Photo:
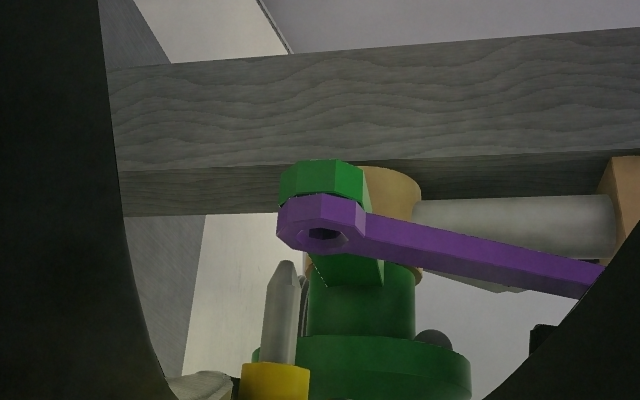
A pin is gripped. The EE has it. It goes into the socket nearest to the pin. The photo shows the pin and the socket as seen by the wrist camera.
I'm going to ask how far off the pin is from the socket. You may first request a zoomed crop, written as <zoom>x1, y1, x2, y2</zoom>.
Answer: <zoom>170, 170, 400, 400</zoom>
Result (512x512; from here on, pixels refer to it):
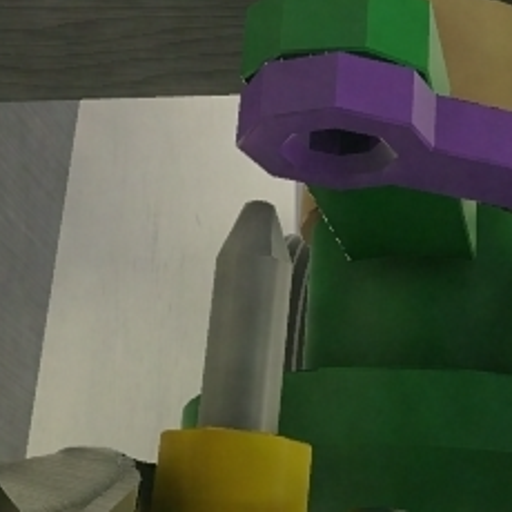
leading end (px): (260, 203)
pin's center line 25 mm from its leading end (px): (231, 477)
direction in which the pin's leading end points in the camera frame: [0.08, -0.91, 0.42]
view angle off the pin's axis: 71°
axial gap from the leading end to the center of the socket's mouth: 5.0 mm
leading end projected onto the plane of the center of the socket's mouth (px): (264, 154)
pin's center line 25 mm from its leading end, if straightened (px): (235, 476)
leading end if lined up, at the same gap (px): (334, 202)

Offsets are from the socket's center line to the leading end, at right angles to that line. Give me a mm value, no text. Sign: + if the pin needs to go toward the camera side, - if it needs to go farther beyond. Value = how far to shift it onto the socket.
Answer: 1.9

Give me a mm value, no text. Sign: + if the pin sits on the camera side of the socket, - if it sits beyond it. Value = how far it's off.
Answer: -1.9
